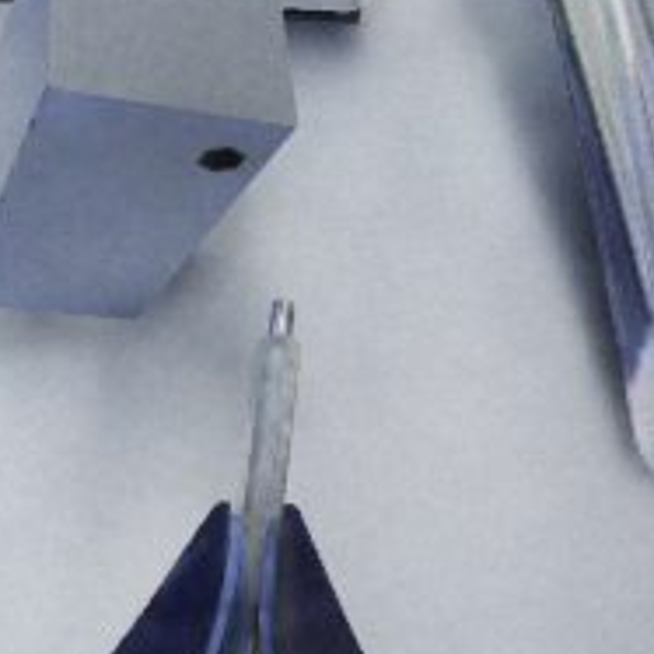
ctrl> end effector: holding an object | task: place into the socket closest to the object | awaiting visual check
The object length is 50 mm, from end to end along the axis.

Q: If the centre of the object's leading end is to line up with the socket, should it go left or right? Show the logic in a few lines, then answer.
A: Leading end at (284, 304), socket at (221, 159)
Gap along the axis ≈ 24.2 mm
Pushed straight in, it lands at (263, 138)
Its miss has a component of 43.4 px right
Scale that way ≈ 7.27 px/mm
Offset = 43.4 / 7.27 = 6.0 mm
Final answer: Left
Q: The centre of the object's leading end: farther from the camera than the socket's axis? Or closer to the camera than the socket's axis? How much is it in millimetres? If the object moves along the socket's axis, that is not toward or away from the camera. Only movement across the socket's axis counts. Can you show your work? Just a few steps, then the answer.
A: Leading end at (284, 304), socket at (221, 159)
Gap along the axis ≈ 24.2 mm
Pushed straight in, it lands at (263, 138)
Its miss has a component of 16.6 px closer to the camera
Scale that way ≈ 3.7 px/mm
Offset = 16.6 / 3.7 = 4.5 mm
Final answer: Closer, 4.5 mm
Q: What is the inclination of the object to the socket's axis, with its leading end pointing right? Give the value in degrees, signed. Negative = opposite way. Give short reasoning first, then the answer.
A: Leading end at (284, 304)
30 mm back along its center line: (254, 538)
If it were straight, that would be at (318, 543)
The difference has a component of 62.0 px left
At about 9.01 px/mm, that's 62.0 / 9.01 = 6.9 mm
Its rear end leans asin(6.9 / 30) = 13° that way, so its leading end points right
Final answer: 13
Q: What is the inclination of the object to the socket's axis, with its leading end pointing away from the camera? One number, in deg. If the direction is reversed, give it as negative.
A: 7
